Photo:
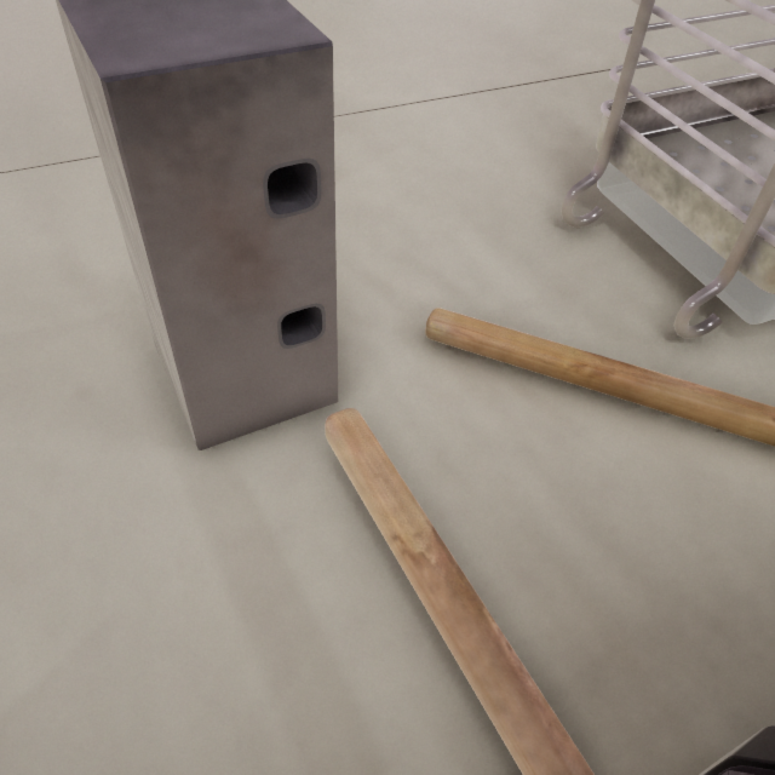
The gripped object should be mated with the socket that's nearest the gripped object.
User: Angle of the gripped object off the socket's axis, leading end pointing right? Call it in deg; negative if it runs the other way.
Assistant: -0.5
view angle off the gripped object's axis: 55.3°
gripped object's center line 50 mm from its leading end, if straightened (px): (476, 647)
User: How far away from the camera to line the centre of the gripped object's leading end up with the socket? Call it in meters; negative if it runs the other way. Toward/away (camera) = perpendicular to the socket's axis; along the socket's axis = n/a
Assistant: -0.0032
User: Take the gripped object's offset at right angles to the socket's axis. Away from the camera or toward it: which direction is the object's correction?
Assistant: Toward the camera.
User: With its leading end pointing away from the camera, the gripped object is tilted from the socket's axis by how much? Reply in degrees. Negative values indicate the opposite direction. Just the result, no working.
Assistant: -0.9
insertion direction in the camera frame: [-0.46, -0.67, 0.58]
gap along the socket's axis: 0.0234 m
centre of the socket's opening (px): (302, 326)
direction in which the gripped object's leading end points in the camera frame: [-0.47, -0.67, 0.57]
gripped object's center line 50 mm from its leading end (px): (479, 646)
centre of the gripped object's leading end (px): (339, 419)
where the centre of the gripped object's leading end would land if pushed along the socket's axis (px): (293, 343)
